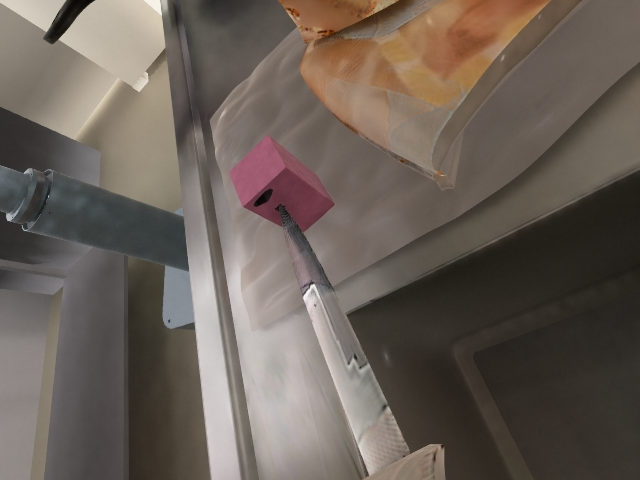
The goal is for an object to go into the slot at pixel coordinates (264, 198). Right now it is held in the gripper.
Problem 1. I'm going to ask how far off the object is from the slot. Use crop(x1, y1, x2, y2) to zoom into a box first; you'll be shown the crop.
crop(220, 150, 320, 250)
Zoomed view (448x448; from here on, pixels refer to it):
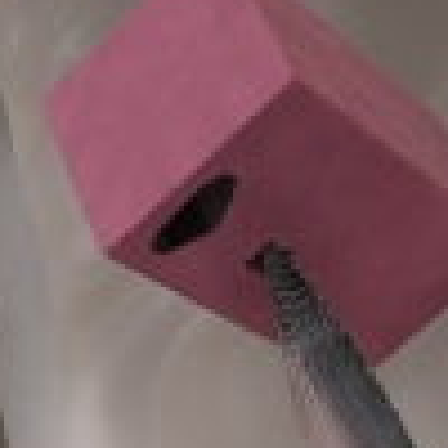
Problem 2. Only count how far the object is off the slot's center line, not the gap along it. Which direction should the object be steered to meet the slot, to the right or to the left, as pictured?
It should be steered to the left.
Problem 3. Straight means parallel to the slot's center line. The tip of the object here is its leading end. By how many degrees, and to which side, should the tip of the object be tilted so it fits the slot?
2° to the left
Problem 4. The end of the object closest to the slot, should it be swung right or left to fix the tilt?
It should be swung left.
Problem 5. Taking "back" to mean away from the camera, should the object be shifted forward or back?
forward
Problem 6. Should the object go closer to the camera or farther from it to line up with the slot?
Closer
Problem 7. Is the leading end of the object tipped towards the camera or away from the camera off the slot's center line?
away
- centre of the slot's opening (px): (198, 217)
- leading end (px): (272, 249)
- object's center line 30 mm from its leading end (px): (341, 406)
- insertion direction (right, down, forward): [-0.40, -0.74, 0.54]
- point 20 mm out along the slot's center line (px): (247, 321)
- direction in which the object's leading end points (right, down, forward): [-0.36, -0.71, 0.61]
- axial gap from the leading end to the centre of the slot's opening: 7.3 mm
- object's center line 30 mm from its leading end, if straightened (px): (353, 414)
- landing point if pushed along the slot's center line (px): (254, 213)
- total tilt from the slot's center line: 5°
